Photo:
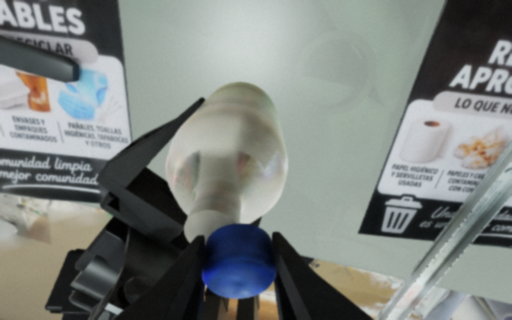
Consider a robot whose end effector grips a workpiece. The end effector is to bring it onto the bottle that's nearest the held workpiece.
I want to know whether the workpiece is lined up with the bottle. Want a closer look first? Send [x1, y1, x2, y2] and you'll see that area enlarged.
[170, 120, 370, 320]
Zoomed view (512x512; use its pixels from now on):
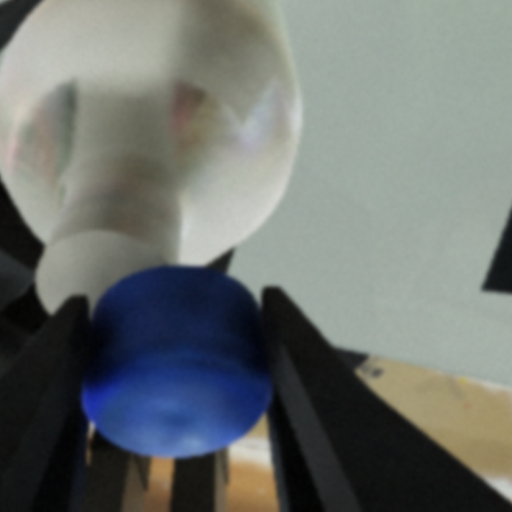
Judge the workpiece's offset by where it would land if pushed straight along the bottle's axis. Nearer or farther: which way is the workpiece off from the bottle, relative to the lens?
Farther
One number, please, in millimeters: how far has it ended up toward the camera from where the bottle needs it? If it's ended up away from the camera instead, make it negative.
-1.0 mm
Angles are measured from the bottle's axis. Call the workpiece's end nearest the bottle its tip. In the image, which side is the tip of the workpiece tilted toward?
Left
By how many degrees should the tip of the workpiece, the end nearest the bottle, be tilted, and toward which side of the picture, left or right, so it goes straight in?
6° to the right
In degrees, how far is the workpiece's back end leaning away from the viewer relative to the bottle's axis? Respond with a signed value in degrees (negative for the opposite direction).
5
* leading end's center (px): (176, 324)
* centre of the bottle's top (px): (105, 287)
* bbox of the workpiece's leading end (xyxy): [91, 264, 261, 377]
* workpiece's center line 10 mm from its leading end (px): (177, 378)
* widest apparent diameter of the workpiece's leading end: 170 px
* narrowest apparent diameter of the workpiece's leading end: 112 px
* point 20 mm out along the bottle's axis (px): (80, 385)
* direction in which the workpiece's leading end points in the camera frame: [-0.07, -0.53, 0.85]
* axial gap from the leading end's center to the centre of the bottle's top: 0.0048 m
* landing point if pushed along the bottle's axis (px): (179, 304)
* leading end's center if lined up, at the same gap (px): (100, 308)
